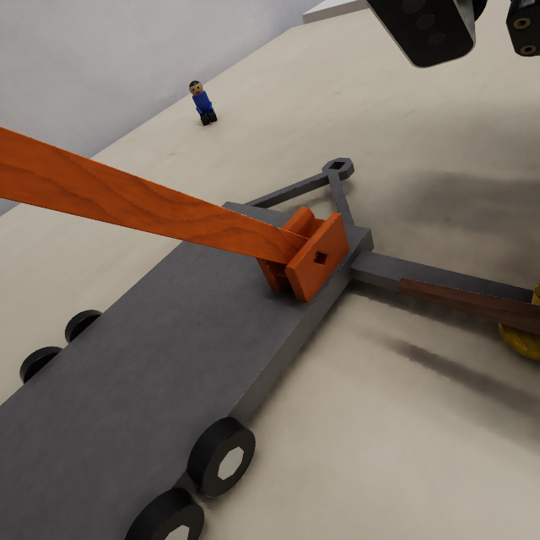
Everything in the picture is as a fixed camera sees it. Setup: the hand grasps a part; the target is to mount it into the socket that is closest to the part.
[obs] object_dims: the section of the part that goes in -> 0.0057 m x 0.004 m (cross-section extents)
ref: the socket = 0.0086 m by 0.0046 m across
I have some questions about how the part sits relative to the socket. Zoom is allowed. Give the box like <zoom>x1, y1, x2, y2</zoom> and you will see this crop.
<zoom>300, 200, 540, 440</zoom>
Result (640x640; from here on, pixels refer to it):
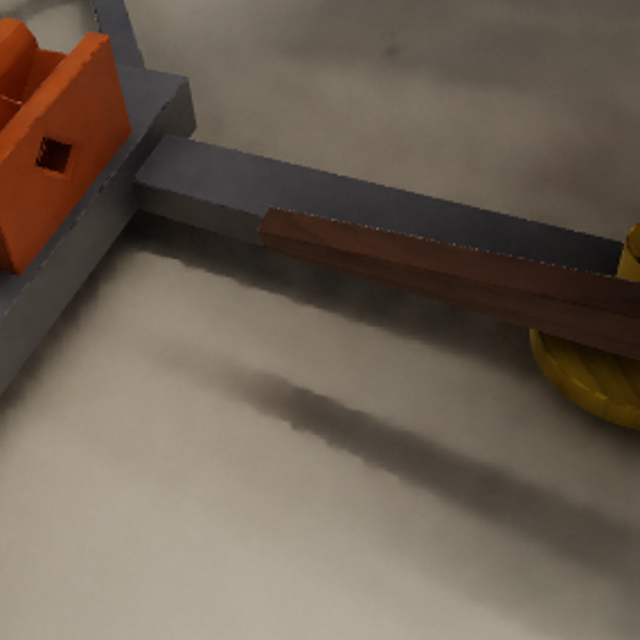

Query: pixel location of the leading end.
[267, 228]

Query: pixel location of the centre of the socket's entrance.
[56, 155]

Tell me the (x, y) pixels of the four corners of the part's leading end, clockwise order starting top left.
[268, 204], [279, 226], [265, 251], [255, 231]

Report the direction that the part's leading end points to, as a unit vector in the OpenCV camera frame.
[-0.67, -0.20, 0.71]

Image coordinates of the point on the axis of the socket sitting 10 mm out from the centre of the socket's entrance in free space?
[116, 172]

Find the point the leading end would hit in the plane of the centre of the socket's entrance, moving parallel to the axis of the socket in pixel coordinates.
[55, 167]

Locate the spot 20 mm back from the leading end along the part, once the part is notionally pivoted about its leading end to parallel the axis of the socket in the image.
[441, 278]

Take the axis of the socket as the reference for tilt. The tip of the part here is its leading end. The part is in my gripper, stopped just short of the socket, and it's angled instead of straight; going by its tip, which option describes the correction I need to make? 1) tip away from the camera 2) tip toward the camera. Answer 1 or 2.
2

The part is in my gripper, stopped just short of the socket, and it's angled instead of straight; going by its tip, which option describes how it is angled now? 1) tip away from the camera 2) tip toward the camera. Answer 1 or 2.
1

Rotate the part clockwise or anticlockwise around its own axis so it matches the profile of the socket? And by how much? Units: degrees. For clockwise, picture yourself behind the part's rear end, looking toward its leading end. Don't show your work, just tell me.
Anticlockwise, 26°

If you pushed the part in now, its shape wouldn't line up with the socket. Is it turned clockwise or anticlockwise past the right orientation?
It's turned clockwise past it.
